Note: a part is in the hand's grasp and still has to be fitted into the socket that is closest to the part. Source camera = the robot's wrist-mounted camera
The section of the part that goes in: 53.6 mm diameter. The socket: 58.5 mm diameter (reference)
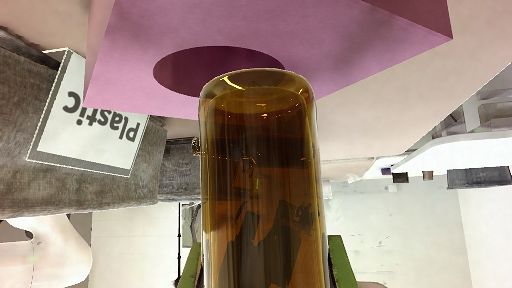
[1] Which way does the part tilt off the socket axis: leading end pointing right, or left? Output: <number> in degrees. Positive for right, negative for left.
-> -1
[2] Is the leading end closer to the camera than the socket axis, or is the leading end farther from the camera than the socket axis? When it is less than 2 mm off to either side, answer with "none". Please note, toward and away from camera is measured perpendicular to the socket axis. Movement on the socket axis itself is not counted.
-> farther
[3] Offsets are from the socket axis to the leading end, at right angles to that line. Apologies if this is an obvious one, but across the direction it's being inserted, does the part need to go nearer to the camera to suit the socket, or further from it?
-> nearer
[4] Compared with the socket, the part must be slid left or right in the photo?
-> Left
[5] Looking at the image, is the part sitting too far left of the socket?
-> No
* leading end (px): [255, 87]
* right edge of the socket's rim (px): [285, 76]
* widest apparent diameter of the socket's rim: 133 px
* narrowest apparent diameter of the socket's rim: 53 px
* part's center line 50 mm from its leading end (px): [262, 196]
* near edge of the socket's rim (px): [215, 45]
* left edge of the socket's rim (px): [154, 78]
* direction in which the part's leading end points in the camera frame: [-0.06, -0.98, 0.19]
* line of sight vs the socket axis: 67 deg
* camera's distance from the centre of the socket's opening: 15.4 cm
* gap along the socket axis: 3.2 mm
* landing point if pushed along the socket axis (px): [255, 80]
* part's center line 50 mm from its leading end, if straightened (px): [260, 196]
